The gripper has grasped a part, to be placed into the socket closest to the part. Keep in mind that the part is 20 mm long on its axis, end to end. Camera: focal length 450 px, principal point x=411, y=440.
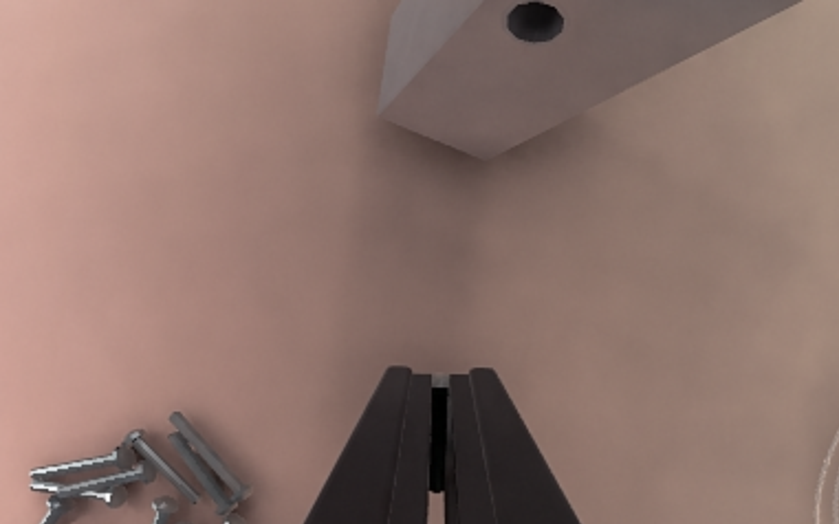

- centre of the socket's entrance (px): x=534, y=23
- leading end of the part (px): x=440, y=373
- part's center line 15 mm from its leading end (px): x=437, y=462
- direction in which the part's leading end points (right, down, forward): [0.01, -0.92, -0.39]
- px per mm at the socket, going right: 8.4
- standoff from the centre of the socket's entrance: 43.3 mm
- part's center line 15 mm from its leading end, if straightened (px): x=422, y=467

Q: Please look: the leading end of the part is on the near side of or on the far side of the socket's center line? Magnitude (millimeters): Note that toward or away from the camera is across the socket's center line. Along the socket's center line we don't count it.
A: far side, 5.2 mm

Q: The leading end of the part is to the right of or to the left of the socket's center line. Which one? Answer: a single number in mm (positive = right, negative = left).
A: -3.1

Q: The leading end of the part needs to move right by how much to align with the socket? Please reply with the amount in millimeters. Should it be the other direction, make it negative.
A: 3.1

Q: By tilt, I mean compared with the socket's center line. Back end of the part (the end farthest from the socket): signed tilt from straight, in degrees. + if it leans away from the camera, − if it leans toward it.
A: 11°

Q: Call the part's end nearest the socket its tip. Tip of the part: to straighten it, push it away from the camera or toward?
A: Away

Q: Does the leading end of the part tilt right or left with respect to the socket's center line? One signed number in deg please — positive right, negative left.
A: -9
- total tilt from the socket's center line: 14 degrees
